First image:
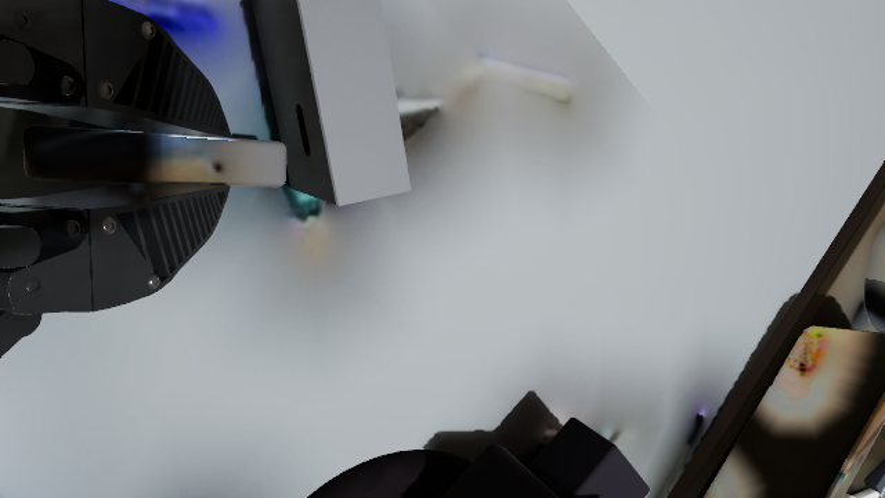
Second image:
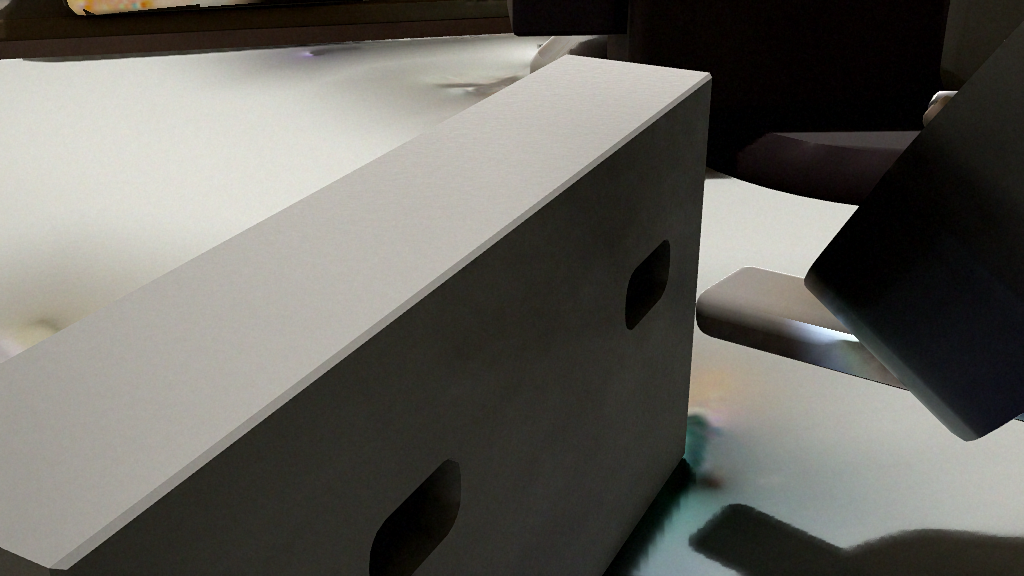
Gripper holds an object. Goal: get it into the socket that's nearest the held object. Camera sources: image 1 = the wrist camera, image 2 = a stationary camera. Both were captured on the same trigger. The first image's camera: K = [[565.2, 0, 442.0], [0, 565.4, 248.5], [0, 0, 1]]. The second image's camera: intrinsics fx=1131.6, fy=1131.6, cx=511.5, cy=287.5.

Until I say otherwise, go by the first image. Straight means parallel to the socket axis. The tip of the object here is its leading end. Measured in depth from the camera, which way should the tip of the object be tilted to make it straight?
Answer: Toward the camera

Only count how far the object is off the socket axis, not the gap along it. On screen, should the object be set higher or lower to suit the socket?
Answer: higher

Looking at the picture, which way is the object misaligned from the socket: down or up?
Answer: Down

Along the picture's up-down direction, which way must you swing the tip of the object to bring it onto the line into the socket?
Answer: Upward

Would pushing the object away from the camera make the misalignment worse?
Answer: Yes

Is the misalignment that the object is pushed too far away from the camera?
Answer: Yes
